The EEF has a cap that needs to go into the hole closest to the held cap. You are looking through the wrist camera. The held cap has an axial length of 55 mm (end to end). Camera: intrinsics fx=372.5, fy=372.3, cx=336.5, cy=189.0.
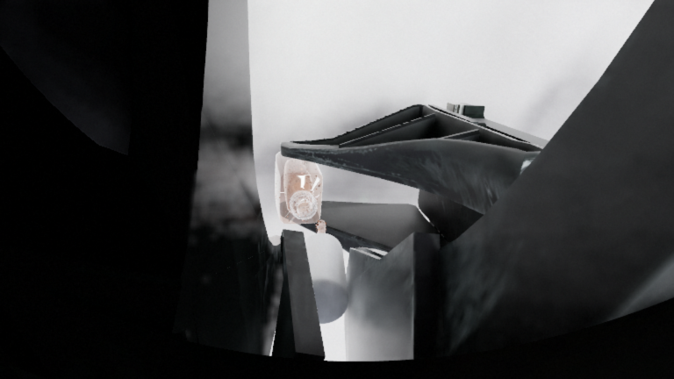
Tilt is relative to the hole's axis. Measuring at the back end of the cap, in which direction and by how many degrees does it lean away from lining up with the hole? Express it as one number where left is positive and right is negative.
+8°
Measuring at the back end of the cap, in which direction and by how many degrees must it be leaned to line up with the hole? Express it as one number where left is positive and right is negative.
-8°
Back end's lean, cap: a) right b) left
b
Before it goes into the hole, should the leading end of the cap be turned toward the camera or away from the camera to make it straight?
toward
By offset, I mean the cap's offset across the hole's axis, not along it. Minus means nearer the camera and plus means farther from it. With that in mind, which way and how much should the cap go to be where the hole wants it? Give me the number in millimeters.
-3.9 mm
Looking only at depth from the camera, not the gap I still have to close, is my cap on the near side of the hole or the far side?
It's on the far side.
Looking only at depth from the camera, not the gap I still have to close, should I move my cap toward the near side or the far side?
Toward the near side.
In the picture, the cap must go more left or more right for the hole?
More left
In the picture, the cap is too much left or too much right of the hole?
Too much right
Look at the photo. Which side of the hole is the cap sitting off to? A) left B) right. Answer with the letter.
B
